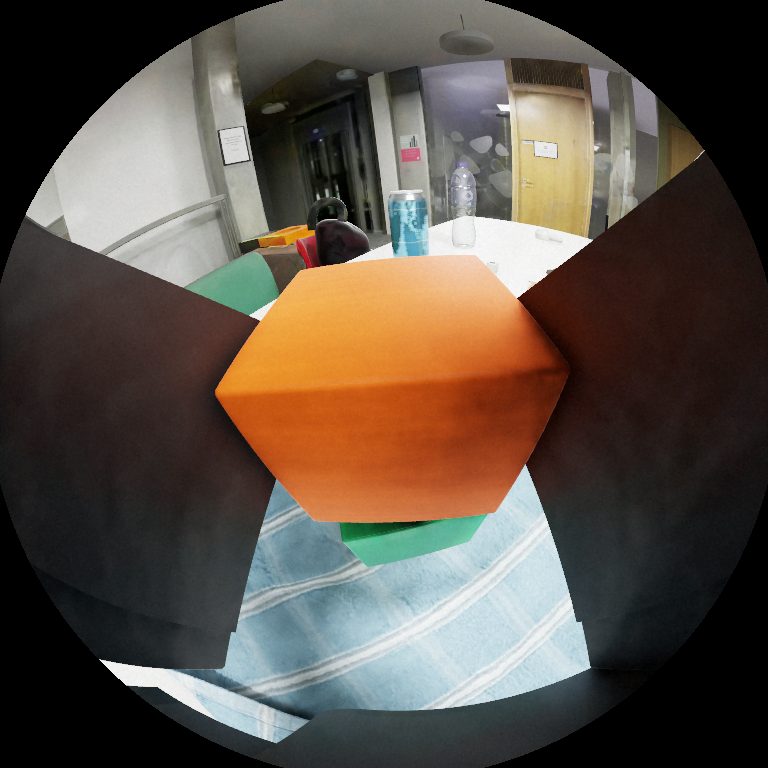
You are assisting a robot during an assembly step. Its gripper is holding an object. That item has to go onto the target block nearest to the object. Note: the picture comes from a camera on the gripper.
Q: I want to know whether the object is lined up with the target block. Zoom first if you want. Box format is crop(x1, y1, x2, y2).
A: crop(170, 280, 610, 720)
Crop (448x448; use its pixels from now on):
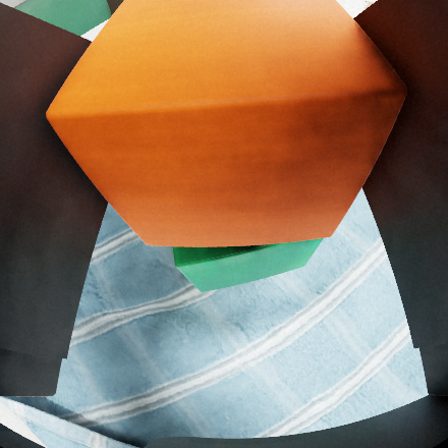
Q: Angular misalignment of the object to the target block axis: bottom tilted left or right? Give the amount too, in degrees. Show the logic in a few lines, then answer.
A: Bottom at (236, 169)
50 mm back along its center line: (219, 13)
If it were straight, that would be at (219, 13)
The difference has a component of 0.4 px right
At about 5.35 px/mm, that's 0.4 / 5.35 = 0.1 mm
Its top leans asin(0.1 / 50) = 0° that way
Answer: 0°
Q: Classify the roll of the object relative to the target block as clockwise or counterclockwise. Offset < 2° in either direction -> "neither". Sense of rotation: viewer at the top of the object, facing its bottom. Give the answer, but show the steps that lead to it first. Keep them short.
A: Across its bottom, its midline runs from (157, 172) to (315, 163)
Matched to the target block, that would run from (156, 186) to (310, 150)
So it's rolled about 12° clockwise
Answer: clockwise
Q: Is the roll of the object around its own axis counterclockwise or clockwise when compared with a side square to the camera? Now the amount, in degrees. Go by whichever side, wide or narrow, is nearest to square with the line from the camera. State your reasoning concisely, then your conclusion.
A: Across its bottom, its midline runs from (157, 172) to (315, 163)
Square to the camera, that would run from (156, 175) to (314, 159)
So it's rolled about 3° clockwise
Answer: 3° clockwise
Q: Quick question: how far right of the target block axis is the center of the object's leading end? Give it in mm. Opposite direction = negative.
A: 0.1
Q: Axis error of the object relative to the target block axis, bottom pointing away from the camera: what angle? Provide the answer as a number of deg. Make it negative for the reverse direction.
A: 0
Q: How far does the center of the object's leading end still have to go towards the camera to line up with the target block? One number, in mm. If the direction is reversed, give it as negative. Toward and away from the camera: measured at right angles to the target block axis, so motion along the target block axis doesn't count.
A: -2.1
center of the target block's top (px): (237, 182)
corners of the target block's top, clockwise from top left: (160, 143), (281, 117), (333, 225), (173, 267)
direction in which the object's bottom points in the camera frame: [0.10, 0.73, 0.67]
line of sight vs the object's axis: 34°
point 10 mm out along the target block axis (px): (235, 166)
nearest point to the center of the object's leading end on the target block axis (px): (235, 164)
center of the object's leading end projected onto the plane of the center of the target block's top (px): (237, 187)
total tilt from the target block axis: 0°
